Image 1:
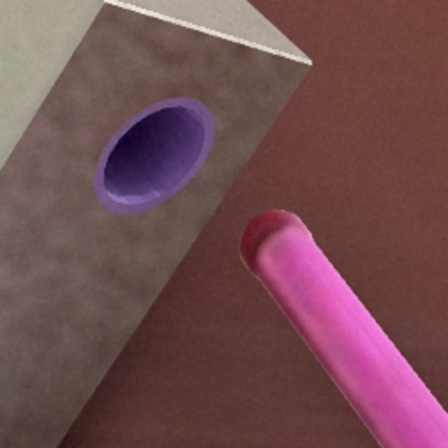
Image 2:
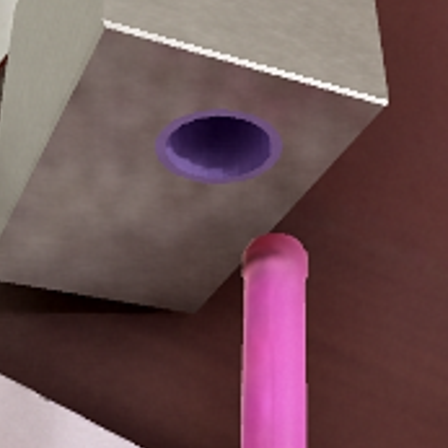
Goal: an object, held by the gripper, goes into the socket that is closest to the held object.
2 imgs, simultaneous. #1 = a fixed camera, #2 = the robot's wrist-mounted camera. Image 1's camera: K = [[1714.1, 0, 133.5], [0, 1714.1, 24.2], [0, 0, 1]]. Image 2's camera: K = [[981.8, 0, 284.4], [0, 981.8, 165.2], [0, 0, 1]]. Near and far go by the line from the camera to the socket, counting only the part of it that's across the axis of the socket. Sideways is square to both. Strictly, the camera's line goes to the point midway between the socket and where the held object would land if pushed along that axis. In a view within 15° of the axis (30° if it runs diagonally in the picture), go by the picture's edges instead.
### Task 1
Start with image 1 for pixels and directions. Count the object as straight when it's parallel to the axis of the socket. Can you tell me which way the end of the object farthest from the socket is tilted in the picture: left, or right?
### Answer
Left
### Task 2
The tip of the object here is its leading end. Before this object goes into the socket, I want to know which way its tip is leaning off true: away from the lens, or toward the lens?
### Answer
Toward the lens
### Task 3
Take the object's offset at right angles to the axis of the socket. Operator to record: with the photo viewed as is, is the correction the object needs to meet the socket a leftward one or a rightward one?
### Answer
Leftward
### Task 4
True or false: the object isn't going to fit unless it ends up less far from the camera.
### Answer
True
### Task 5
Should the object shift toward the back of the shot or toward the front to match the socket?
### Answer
Toward the front
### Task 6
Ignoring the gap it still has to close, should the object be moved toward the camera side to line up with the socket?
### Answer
Yes
